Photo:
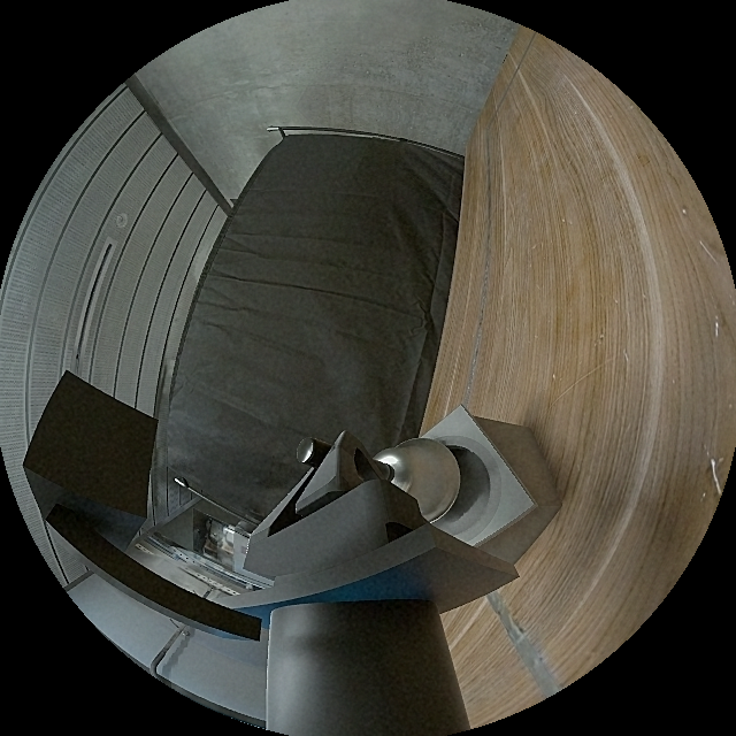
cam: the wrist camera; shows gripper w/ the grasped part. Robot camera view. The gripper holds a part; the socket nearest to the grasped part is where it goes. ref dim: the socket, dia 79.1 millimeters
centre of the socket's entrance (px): (443, 490)
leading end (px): (416, 481)
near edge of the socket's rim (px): (488, 501)
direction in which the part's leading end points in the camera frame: [0.57, 0.45, 0.69]
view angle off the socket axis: 24°
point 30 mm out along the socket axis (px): (427, 485)
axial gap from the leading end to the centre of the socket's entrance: 6.4 mm
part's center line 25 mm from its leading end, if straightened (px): (401, 476)
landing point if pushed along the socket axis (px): (420, 482)
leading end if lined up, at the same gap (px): (440, 489)
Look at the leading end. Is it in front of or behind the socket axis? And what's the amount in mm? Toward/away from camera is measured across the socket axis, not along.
24.4 mm behind
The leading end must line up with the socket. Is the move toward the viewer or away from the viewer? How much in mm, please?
24.4 mm toward
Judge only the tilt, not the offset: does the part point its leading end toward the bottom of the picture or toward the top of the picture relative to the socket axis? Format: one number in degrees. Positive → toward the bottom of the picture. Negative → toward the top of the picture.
-2
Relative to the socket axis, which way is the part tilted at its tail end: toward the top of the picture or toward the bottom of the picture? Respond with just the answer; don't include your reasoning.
down
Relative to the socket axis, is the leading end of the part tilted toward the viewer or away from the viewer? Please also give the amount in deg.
5° away
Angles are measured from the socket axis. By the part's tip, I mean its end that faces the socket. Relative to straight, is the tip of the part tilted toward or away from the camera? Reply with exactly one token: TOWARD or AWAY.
AWAY
